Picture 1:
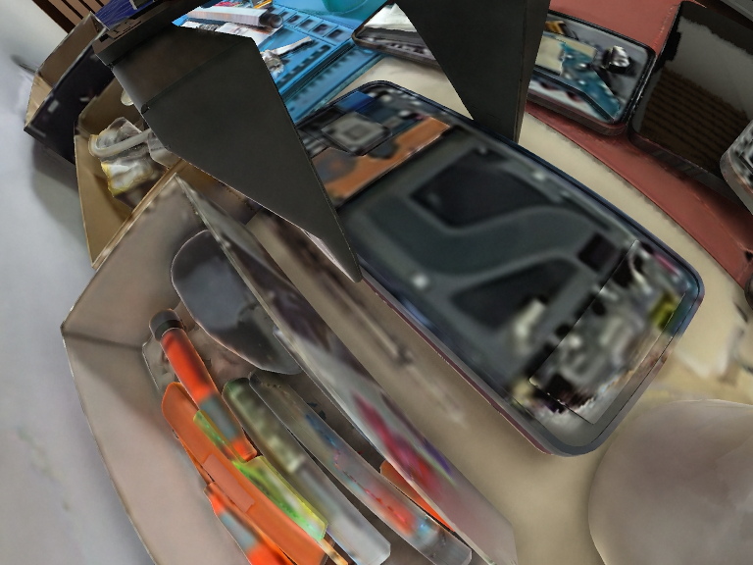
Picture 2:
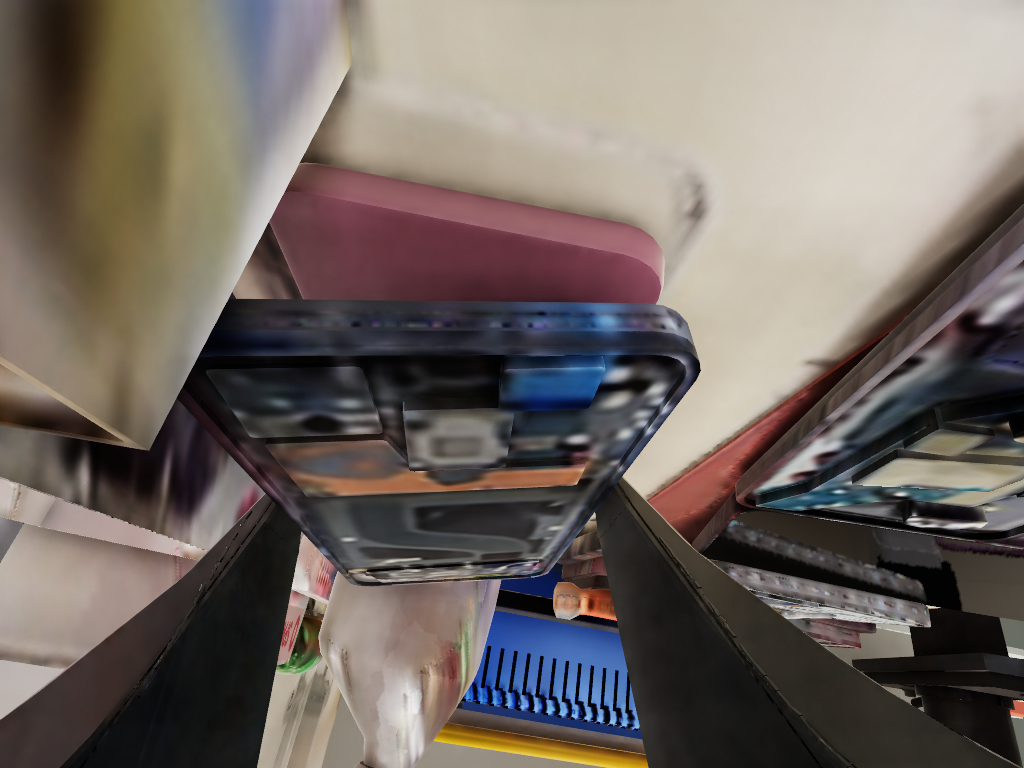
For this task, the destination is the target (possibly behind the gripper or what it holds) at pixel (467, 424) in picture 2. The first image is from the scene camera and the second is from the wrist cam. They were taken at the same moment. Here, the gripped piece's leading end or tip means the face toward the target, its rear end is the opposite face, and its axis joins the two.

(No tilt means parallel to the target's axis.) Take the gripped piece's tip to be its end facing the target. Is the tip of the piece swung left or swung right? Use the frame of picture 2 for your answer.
It's swung left.

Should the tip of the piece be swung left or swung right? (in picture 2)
It should be swung right.

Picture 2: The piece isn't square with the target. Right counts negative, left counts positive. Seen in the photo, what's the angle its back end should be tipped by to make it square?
13°

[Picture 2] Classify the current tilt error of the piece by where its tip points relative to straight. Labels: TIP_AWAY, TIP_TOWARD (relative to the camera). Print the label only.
TIP_AWAY

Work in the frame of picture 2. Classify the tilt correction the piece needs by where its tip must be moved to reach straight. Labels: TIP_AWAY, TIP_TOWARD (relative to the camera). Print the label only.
TIP_TOWARD

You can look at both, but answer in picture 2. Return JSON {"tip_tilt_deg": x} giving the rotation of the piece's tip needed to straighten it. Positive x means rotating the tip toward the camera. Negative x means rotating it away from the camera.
{"tip_tilt_deg": 5}

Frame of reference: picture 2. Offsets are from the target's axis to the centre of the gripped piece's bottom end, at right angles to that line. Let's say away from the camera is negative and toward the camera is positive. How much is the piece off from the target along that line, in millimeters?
+5.2 mm

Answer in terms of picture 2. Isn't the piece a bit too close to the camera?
Yes

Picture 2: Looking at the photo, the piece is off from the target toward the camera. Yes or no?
Yes
